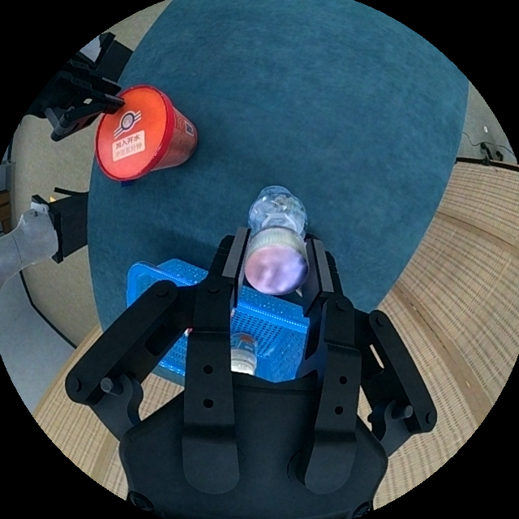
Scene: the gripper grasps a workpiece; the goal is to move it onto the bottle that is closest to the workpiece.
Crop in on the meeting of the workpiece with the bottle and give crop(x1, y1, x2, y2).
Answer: crop(240, 190, 340, 290)
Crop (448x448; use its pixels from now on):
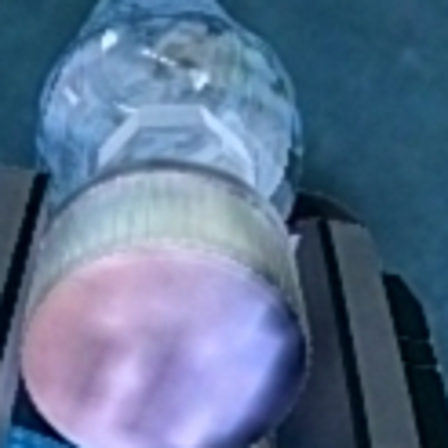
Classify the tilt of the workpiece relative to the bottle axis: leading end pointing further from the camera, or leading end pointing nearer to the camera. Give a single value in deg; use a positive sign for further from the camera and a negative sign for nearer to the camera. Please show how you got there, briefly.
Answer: If it were straight, the workpiece would be seen about 23° from end-on
It's seen about 32° from end-on
Its rear end leans 32 - 23 = 9° further from the camera, so its leading end points nearer to the camera
Final answer: -9
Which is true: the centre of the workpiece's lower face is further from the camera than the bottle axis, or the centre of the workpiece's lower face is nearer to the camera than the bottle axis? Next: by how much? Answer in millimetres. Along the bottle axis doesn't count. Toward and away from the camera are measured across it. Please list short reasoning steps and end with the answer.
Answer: Leading end at (165, 272), bottle at (176, 202)
Gap along the axis ≈ 30.8 mm
Pushed straight on, it lands at (160, 198)
Its miss has a component of 4.7 px nearer to the camera
Scale that way ≈ 5.94 px/mm
Offset = 4.7 / 5.94 = 0.8 mm
Final answer: nearer, 0.8 mm
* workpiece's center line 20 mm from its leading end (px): (165, 371)
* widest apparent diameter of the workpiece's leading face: 256 px
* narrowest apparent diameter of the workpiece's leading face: 216 px
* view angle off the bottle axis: 18°
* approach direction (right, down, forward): [0.06, -0.42, 0.90]
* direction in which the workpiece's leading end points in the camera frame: [0.07, -0.57, 0.82]
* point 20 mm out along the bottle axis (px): (181, 246)
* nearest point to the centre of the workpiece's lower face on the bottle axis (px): (184, 276)
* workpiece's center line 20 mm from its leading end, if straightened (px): (169, 345)
